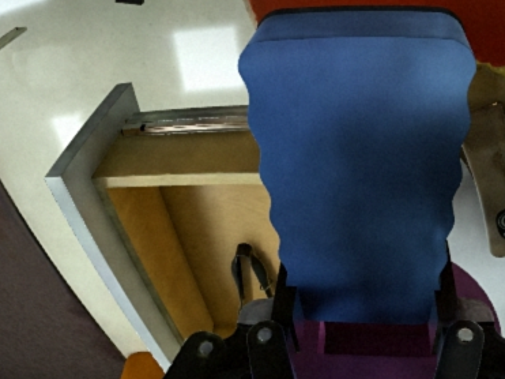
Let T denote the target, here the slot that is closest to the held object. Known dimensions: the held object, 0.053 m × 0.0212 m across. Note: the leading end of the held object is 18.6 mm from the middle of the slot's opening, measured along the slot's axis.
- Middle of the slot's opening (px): [385, 330]
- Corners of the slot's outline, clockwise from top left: [321, 303], [450, 308], [454, 357], [315, 353]
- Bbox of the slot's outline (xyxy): [315, 303, 454, 357]
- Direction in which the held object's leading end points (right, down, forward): [0.07, 0.66, 0.75]
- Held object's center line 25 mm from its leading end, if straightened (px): [364, 258]

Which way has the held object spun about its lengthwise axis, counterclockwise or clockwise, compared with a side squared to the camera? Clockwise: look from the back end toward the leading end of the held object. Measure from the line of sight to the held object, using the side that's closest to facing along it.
Clockwise

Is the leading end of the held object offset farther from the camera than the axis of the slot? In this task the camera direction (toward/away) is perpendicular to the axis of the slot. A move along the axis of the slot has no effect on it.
Yes

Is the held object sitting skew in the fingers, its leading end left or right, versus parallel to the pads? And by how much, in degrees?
1 deg left

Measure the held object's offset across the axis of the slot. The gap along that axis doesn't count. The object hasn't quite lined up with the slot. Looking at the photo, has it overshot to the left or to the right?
It has overshot to the left.

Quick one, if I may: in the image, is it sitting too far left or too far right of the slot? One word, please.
left

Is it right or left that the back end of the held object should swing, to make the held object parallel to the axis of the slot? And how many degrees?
1 deg right

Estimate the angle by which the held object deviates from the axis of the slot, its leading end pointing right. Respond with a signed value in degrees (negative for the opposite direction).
+1
